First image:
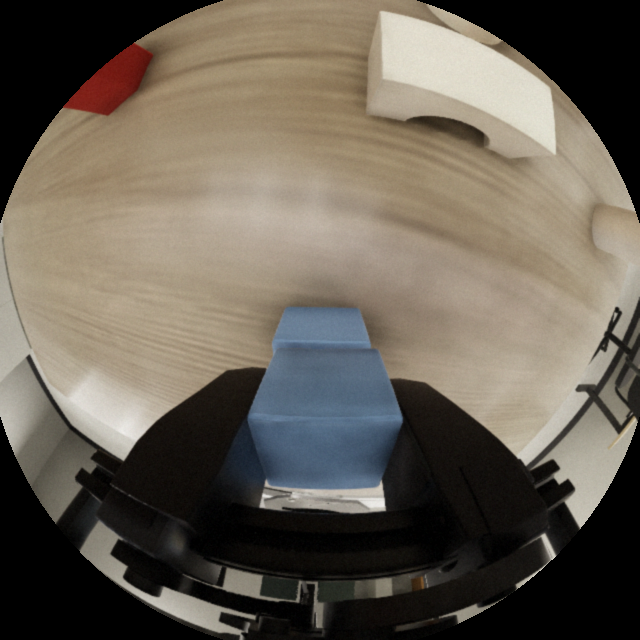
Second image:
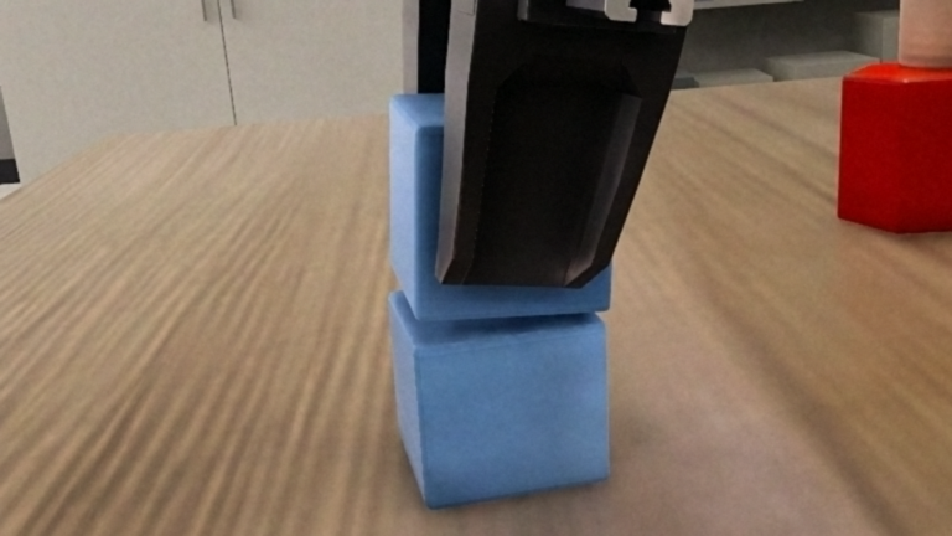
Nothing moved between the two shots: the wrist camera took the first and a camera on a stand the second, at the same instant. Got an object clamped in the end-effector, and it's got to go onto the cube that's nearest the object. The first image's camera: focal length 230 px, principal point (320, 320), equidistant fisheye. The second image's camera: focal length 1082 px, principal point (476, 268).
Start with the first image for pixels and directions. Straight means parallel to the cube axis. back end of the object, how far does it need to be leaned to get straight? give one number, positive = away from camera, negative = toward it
+5°
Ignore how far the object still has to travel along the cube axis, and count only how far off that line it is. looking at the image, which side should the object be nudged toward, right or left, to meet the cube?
left
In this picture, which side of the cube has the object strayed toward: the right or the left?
It has strayed toward the right.
